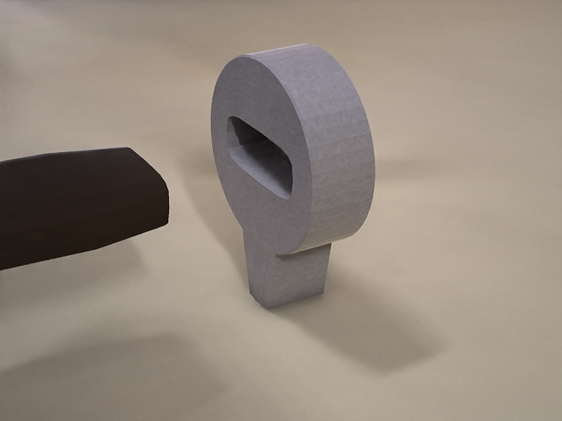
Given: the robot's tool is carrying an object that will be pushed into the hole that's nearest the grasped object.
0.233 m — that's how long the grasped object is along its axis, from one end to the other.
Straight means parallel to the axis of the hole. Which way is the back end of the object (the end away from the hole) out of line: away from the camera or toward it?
Toward it
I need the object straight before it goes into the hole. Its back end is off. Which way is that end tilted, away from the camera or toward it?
Toward the camera.
